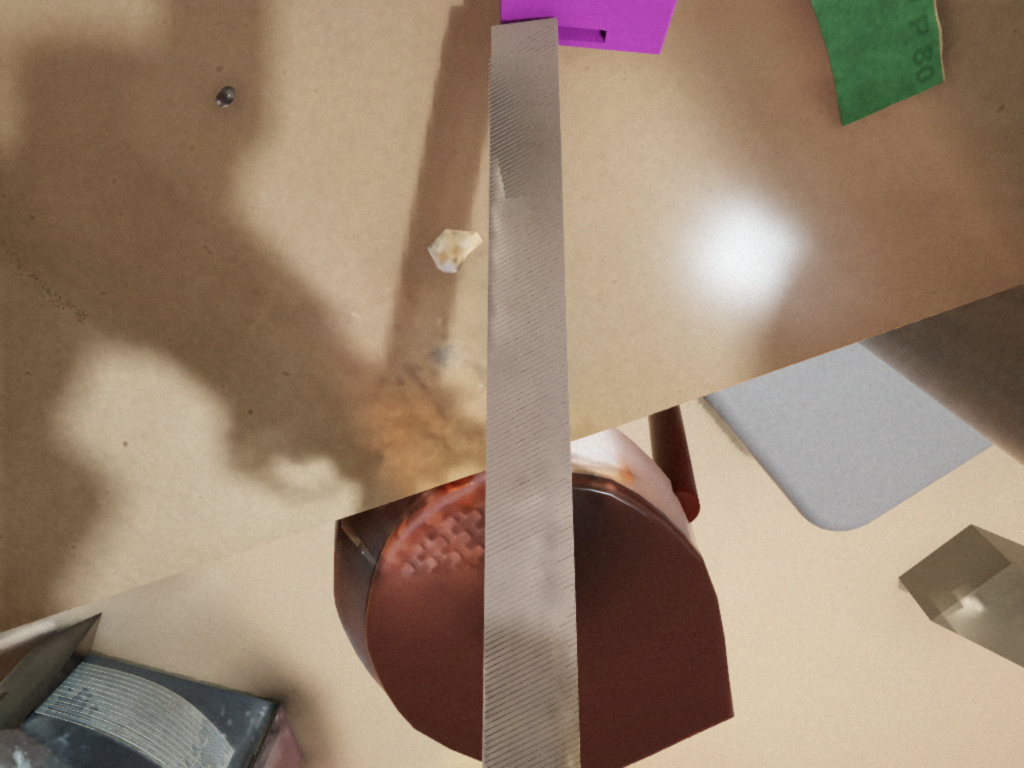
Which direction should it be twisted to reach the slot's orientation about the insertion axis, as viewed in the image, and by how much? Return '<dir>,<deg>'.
clockwise,7
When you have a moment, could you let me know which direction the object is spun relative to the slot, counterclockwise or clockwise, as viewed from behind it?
Counterclockwise
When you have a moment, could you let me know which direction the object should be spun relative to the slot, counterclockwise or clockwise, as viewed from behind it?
Clockwise
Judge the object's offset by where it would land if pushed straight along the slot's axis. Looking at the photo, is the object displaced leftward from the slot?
Yes
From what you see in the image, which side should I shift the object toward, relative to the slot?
The right
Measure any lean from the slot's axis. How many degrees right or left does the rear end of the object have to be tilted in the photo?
5° left.
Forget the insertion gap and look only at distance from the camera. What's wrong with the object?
Too close to the camera.
